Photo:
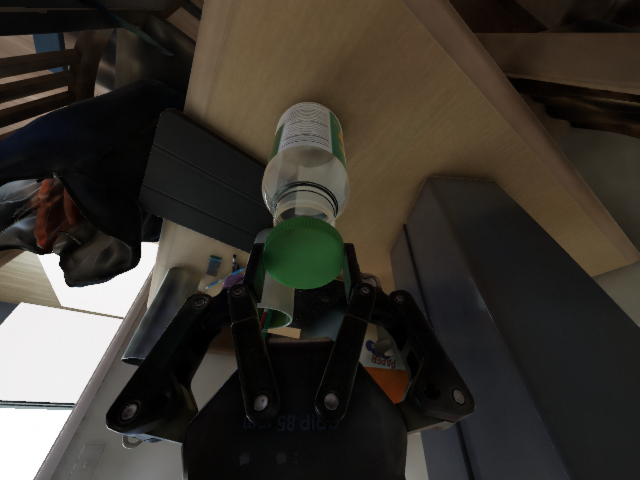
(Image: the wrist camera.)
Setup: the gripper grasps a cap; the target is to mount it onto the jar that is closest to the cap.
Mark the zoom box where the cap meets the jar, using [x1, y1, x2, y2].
[230, 190, 360, 320]
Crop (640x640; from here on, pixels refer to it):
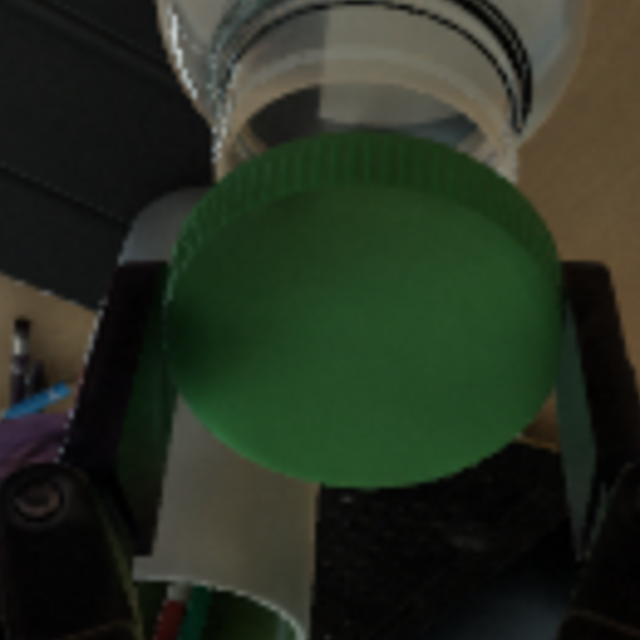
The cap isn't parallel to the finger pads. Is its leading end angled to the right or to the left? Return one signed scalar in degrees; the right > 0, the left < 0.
0
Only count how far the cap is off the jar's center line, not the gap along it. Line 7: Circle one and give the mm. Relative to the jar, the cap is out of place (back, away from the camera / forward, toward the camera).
Back, away from the camera, 4 mm
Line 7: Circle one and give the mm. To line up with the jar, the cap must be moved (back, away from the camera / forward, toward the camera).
Forward, toward the camera, 4 mm
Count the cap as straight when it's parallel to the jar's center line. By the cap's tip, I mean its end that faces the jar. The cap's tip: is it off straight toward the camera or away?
Away, by 14°.
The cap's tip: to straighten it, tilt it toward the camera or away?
Toward, by 14°.
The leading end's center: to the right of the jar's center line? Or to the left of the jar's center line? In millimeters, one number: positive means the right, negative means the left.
2
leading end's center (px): (367, 301)
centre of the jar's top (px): (364, 187)
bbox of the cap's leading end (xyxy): [169, 131, 563, 440]
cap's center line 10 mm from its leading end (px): (366, 344)
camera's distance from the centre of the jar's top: 18.2 cm
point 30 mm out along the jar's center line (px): (355, 340)
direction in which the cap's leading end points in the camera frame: [-0.03, -0.58, 0.81]
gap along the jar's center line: 20 mm
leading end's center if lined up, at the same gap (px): (358, 286)
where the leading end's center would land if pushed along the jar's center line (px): (372, 203)
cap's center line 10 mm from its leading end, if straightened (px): (364, 355)
